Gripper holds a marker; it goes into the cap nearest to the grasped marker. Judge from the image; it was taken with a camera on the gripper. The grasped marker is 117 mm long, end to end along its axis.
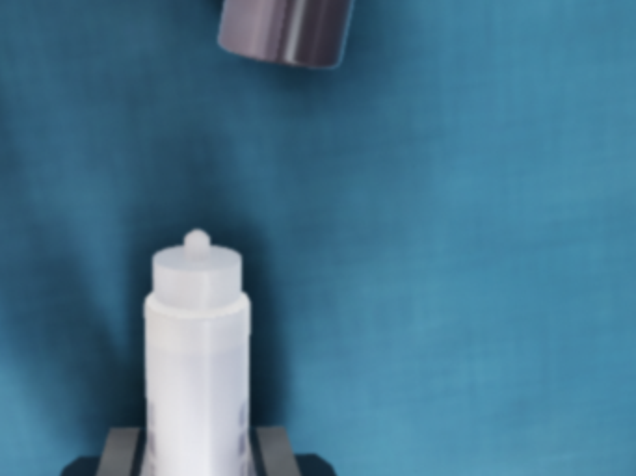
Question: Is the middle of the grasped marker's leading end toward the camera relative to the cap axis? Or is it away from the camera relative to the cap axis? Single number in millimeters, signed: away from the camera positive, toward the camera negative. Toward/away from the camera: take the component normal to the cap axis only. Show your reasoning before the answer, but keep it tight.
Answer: Leading end at (197, 230), cap at (278, 54)
Gap along the axis ≈ 28.6 mm
Pushed straight in, it lands at (227, 45)
Its miss has a component of 0.0 px away from the camera
Scale that way ≈ 1.04 px/mm
Offset = 0.0 / 1.04 = 0.0 mm
Answer: 0.0
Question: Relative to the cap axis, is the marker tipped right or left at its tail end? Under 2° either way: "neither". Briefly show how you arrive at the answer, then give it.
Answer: Leading end at (197, 230)
30 mm back along its center line: (197, 404)
If it were straight, that would be at (169, 395)
The difference has a component of 29.2 px right
At about 5.99 px/mm, that's 29.2 / 5.99 = 4.9 mm
Its tail end leans asin(4.9 / 30) = 9° that way, so its leading end points left
Answer: right
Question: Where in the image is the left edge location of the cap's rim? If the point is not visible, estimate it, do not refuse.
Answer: (226, 45)
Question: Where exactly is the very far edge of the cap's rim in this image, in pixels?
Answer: (278, 47)
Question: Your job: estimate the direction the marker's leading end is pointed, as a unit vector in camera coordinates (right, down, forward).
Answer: [0.00, -0.95, -0.30]
